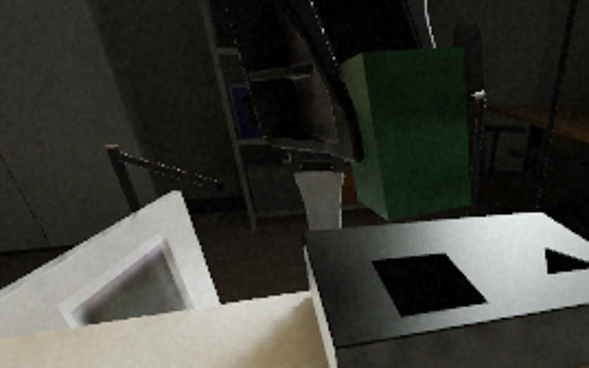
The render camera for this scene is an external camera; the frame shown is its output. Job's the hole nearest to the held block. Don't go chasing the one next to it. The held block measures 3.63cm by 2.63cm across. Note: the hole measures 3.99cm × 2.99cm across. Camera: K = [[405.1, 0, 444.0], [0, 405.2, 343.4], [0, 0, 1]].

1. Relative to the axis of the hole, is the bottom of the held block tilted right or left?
right
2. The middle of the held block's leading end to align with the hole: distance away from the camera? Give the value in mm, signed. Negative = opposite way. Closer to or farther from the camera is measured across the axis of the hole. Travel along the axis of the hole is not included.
-7.0
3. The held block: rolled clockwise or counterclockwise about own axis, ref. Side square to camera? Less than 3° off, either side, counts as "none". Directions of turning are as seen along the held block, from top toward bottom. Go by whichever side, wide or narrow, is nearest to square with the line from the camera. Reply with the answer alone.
counterclockwise
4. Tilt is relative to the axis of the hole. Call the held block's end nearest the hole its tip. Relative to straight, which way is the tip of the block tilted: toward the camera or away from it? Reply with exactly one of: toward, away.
toward
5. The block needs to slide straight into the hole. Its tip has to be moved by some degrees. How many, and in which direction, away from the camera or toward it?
6 degrees, away from the camera.
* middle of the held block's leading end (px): (410, 202)
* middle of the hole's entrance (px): (425, 280)
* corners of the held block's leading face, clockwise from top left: (357, 200), (426, 188), (471, 204), (388, 221)
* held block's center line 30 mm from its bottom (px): (396, 95)
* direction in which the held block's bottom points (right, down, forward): [0.09, 0.85, 0.52]
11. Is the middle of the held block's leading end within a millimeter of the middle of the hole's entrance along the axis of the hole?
no
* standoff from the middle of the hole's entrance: 24.6 mm
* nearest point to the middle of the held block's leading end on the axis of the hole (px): (428, 210)
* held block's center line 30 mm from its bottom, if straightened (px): (411, 95)
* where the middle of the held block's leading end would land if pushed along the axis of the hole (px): (409, 270)
